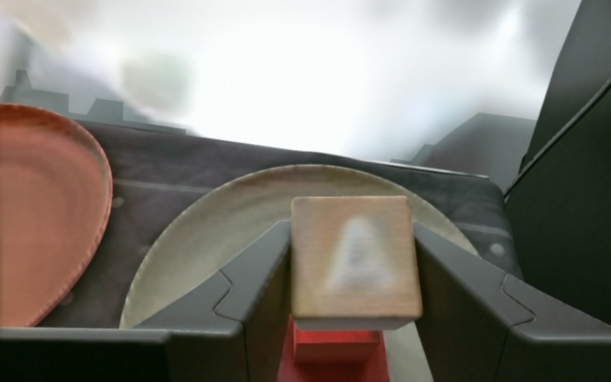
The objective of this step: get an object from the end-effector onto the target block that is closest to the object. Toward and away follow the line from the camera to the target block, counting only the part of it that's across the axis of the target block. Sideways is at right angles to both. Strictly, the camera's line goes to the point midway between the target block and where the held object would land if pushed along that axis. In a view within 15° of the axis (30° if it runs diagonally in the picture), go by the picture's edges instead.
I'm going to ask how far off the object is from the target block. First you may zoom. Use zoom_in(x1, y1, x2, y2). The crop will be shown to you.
zoom_in(250, 142, 490, 382)
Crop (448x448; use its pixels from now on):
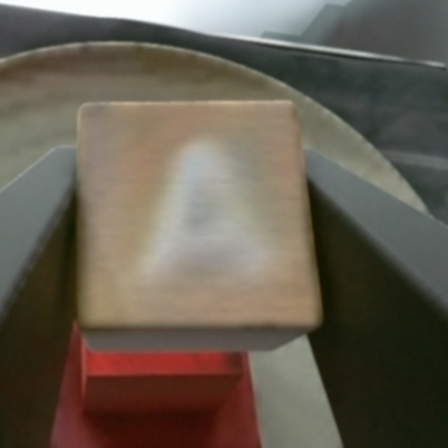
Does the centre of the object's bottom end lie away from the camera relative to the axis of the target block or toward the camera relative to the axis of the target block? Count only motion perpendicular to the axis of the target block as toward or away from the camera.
toward
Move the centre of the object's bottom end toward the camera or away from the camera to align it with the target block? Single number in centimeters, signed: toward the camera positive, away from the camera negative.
-0.53
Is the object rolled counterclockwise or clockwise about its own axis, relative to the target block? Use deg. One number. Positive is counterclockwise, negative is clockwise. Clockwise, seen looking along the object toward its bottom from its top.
-1
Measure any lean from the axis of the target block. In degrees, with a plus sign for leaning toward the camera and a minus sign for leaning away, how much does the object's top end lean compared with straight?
+13°
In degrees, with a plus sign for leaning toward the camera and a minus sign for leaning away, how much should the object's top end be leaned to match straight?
-13°
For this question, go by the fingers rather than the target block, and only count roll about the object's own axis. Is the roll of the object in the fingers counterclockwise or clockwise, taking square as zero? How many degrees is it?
counterclockwise, 1 deg
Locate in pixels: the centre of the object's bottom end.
x=177, y=256
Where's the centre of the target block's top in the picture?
x=160, y=297
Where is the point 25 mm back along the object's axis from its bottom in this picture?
x=190, y=215
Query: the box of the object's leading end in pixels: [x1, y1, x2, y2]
[85, 169, 278, 353]
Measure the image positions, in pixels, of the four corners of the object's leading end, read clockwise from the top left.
x=87, y=170, x=260, y=169, x=278, y=352, x=85, y=353
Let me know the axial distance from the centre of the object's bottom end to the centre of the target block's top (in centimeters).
3.08 cm
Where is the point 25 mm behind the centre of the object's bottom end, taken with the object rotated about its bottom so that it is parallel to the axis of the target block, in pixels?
x=204, y=177
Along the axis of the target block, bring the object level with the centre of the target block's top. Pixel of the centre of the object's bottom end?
x=155, y=323
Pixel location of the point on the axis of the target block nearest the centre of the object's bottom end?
x=183, y=227
